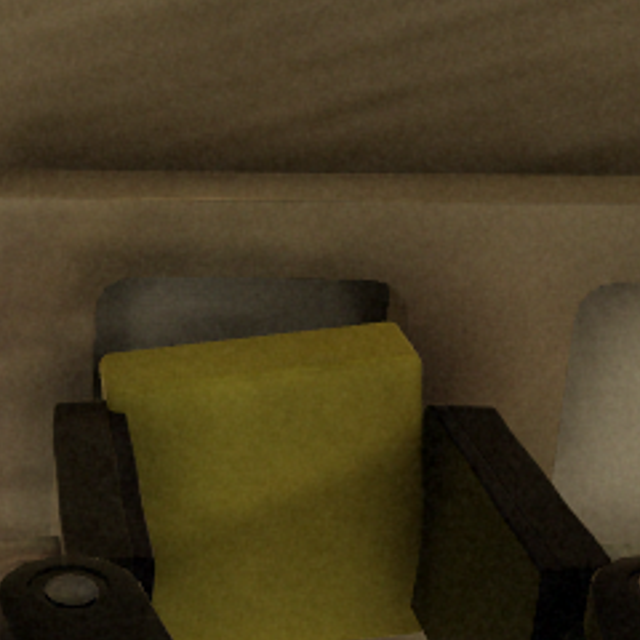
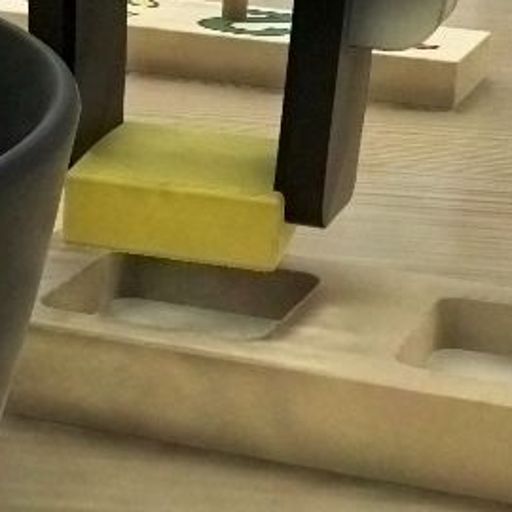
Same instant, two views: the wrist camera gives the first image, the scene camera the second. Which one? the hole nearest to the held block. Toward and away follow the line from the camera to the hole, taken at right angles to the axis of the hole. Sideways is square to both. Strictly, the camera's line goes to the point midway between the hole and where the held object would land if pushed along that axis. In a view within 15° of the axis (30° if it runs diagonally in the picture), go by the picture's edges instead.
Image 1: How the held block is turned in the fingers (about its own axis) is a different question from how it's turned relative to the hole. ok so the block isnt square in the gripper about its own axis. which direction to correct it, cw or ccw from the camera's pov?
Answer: cw

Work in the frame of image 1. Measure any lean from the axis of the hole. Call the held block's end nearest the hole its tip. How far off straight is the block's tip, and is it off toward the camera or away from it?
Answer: 3°, toward the camera

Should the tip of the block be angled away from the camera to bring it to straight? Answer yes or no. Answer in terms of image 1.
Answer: yes

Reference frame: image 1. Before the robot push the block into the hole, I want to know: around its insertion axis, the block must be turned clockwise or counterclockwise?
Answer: Clockwise

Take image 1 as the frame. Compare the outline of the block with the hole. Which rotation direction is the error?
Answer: Counterclockwise

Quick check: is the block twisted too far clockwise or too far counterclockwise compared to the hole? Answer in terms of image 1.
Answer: counterclockwise
